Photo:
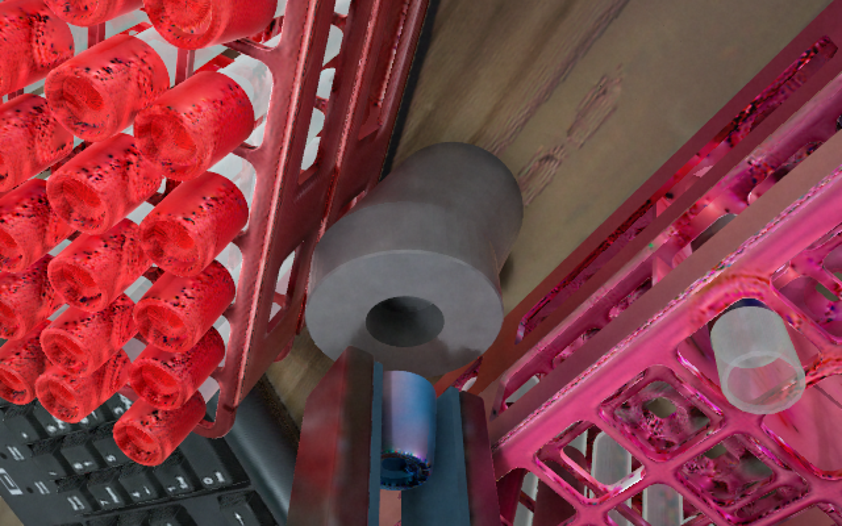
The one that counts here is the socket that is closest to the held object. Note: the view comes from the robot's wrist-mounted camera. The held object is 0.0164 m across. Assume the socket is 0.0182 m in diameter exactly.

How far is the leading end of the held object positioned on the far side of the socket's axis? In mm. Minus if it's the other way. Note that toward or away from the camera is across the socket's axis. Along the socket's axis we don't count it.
0
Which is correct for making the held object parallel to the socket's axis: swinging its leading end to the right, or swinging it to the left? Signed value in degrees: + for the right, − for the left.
-2
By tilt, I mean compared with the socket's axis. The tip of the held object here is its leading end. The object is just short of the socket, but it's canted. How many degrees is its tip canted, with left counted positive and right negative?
-2°
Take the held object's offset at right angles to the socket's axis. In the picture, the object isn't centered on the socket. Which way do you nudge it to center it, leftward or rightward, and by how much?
Rightward, 2 mm
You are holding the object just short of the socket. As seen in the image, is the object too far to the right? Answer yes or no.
No
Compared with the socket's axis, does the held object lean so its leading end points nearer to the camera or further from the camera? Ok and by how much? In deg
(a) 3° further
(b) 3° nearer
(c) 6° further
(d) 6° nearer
a
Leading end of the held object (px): [397, 394]
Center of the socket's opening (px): [405, 322]
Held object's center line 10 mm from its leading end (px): [395, 434]
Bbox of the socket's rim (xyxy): [365, 296, 444, 346]
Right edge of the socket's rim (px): [444, 322]
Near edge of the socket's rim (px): [404, 296]
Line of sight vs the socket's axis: 50°
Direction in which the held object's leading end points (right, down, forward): [0.01, -0.68, 0.74]
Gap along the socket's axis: 20 mm
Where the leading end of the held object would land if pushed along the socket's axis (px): [397, 323]
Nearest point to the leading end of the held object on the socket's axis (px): [405, 393]
